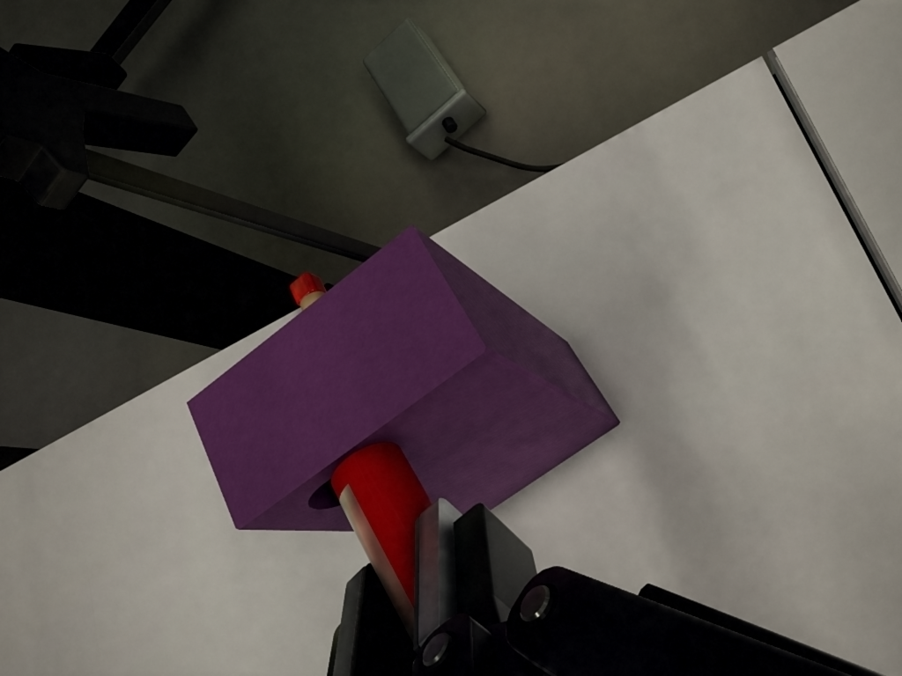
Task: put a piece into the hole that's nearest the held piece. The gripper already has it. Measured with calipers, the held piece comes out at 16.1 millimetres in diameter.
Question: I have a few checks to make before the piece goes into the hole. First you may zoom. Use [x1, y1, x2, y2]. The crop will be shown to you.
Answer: [250, 330, 500, 580]
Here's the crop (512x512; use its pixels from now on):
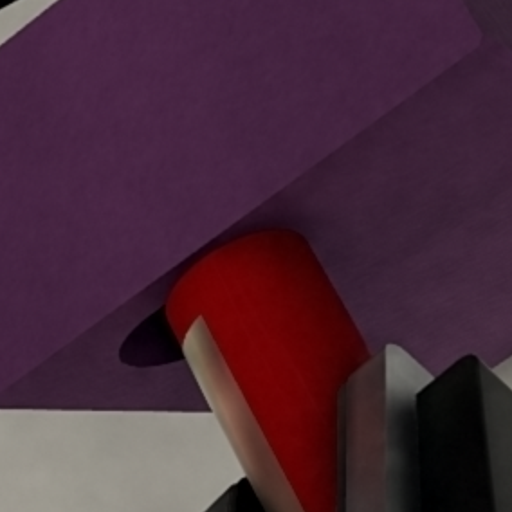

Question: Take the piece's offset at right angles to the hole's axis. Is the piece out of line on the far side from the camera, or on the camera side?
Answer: On the camera side, 10.9 mm.

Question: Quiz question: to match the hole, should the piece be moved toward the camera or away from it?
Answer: Away from it

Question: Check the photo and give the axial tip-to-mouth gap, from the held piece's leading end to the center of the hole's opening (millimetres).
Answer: 1.3

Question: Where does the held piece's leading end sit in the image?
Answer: [236, 278]

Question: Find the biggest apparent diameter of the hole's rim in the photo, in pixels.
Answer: 196

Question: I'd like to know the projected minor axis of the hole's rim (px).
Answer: 62

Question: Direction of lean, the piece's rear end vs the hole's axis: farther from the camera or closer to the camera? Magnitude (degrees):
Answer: 8° closer

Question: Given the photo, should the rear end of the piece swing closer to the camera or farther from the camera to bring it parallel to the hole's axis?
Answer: Farther

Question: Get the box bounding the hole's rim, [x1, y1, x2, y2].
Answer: [118, 264, 296, 367]

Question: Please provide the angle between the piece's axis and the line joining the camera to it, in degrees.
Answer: 63

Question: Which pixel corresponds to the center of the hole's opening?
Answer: [209, 316]

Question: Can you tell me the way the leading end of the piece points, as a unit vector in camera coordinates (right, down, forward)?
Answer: [-0.48, -0.70, 0.53]

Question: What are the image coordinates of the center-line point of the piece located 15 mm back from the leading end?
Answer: [302, 398]
